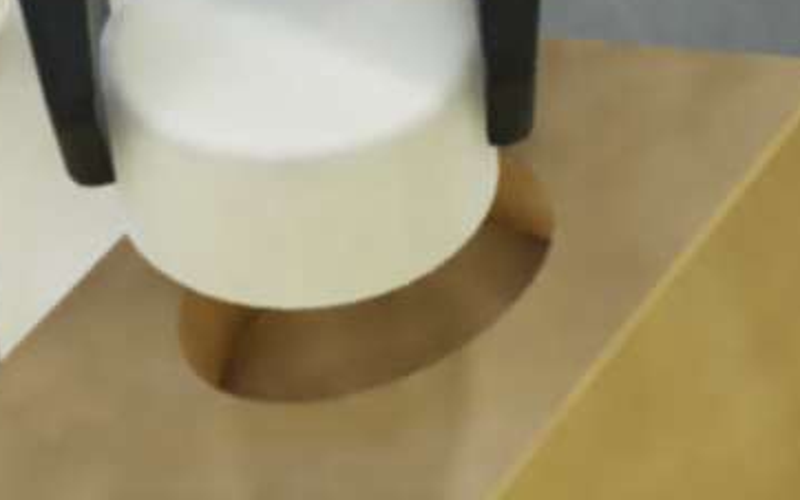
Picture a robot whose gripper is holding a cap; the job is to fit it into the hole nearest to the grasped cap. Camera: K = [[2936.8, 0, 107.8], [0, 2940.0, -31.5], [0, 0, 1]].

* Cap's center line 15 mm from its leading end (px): (289, 29)
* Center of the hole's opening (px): (362, 268)
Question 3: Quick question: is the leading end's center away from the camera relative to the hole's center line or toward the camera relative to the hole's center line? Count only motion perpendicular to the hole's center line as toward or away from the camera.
Toward
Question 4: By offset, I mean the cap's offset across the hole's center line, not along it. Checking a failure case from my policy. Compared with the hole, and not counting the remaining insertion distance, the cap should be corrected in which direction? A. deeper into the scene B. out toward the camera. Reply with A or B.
A
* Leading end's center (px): (305, 175)
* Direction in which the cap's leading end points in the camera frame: [0.12, 0.79, 0.60]
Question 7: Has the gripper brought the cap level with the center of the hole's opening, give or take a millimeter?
No
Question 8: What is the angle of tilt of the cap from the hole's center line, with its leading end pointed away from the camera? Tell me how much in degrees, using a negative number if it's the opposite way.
12
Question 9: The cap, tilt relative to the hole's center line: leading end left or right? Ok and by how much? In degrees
Left, 13 degrees
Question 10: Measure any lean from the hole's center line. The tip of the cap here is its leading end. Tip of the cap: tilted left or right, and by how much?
Left by 13°
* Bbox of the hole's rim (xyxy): [178, 145, 554, 402]
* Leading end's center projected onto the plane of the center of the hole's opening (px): (380, 343)
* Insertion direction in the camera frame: [0.38, 0.82, 0.43]
